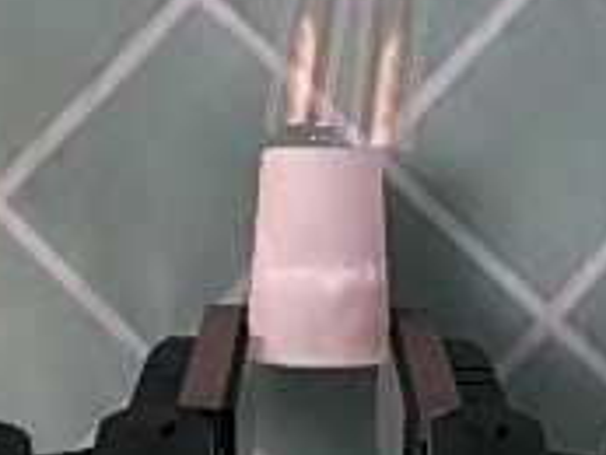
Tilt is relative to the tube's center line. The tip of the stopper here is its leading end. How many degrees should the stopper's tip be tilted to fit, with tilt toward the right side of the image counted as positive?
7°
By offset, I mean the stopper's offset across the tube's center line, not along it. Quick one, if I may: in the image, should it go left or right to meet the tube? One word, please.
right
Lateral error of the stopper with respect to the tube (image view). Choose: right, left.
Left
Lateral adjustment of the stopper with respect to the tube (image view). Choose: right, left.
Right
